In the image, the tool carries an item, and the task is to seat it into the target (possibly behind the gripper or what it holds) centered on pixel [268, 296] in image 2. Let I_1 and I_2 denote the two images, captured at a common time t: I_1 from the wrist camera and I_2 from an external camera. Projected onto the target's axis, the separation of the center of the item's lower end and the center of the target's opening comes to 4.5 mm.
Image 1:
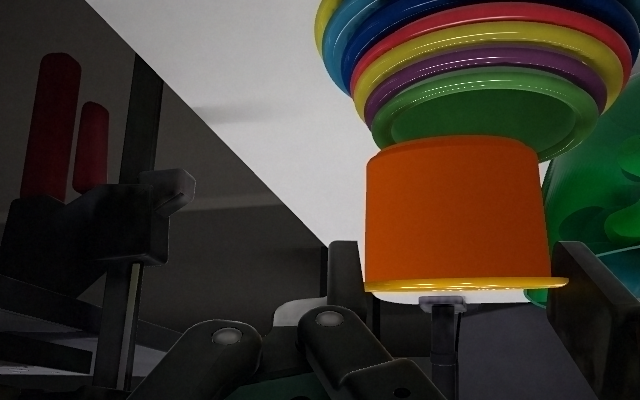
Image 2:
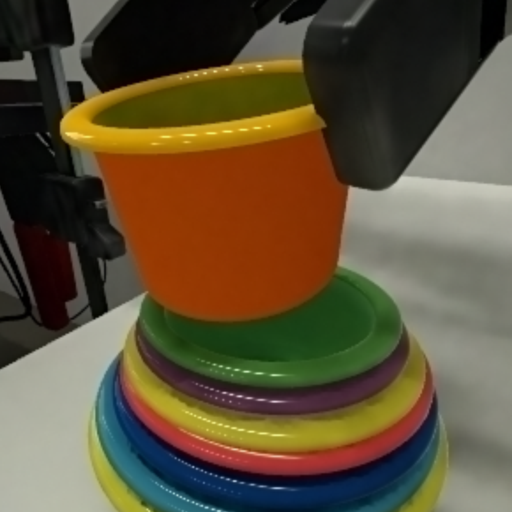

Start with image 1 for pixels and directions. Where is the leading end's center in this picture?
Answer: (449, 153)
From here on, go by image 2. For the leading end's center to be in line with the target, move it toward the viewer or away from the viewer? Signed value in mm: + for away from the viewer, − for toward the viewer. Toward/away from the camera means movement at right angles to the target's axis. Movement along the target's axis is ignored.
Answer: -4.7
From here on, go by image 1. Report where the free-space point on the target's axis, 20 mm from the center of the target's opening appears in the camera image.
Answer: (485, 210)
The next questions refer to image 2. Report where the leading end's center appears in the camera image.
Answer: (239, 267)
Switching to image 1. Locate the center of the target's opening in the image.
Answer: (481, 135)
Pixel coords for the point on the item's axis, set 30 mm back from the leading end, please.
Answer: (455, 273)
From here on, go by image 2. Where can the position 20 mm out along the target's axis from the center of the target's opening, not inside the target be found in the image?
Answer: (273, 201)
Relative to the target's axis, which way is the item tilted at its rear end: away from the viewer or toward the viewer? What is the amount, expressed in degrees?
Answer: Toward, 10 deg
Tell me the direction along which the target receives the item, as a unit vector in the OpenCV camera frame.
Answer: [0.00, 0.84, 0.54]
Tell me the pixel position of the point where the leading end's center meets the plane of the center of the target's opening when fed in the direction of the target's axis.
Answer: (239, 286)
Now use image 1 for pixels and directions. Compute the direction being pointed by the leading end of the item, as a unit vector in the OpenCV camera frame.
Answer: [-0.02, -0.99, 0.15]
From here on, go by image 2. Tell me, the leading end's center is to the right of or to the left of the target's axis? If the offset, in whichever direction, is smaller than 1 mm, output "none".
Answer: Left
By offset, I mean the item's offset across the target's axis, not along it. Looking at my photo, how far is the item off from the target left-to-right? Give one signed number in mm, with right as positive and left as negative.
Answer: -6.5 mm
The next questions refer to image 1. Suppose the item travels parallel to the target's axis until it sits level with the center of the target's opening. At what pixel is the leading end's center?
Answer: (448, 136)
